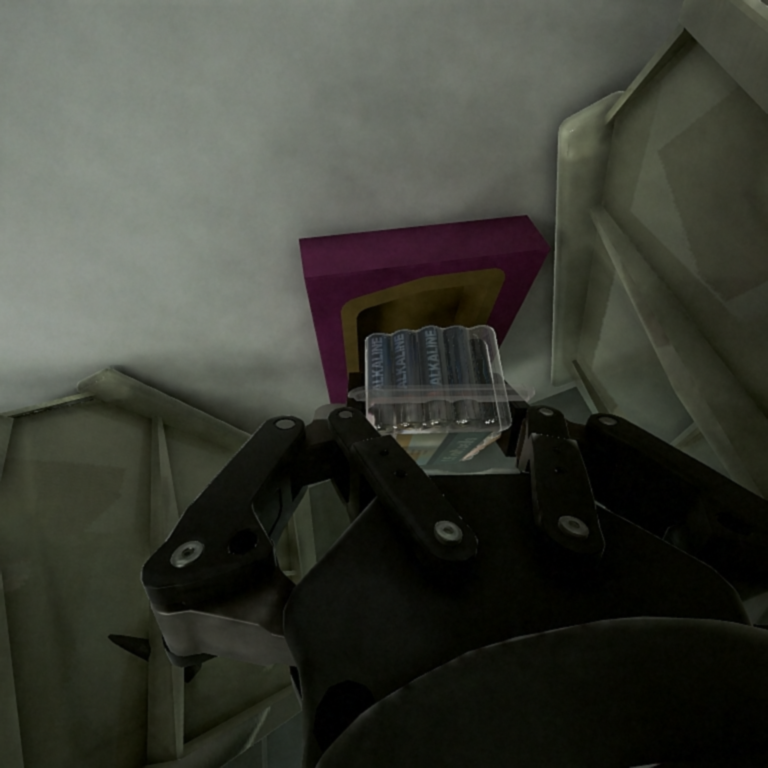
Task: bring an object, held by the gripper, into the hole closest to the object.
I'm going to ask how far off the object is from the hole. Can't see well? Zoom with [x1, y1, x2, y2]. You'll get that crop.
[260, 190, 580, 510]
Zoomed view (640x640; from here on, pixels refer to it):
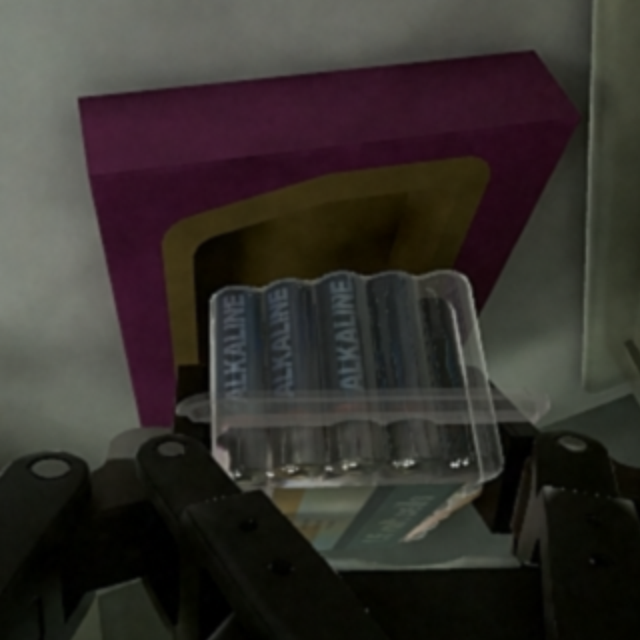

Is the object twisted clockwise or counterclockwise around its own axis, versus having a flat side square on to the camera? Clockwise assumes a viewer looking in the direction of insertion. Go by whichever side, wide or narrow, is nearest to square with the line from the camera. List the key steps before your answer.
Across its leading end, its midline runs from (212, 344) to (432, 341)
Square to the camera, that would run from (214, 352) to (436, 332)
So it's rolled about 9° clockwise
Final answer: Clockwise

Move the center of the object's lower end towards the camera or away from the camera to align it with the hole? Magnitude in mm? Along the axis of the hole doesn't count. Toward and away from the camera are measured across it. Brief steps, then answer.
Leading end at (323, 342), hole at (311, 305)
Gap along the axis ≈ 12.4 mm
Pushed straight in, it lands at (310, 303)
Its miss has a component of 2.0 px towards the camera
Scale that way ≈ 2.29 px/mm
Offset = 2.0 / 2.29 = 0.9 mm
Final answer: Away, 0.9 mm

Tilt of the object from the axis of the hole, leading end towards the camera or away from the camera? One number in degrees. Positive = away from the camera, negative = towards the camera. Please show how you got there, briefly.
If it were straight, the object would be seen about 58° from end-on
It's seen about 63° from end-on
Its rear end leans 63 - 58 = 5° away from the camera, so its leading end points towards the camera
Final answer: -5

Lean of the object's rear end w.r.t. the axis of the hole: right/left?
Left

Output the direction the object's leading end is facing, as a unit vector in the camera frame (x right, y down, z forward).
[-0.03, -0.91, 0.41]

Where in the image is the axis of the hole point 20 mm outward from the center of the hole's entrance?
(332, 369)

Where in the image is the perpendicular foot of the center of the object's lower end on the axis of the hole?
(324, 344)
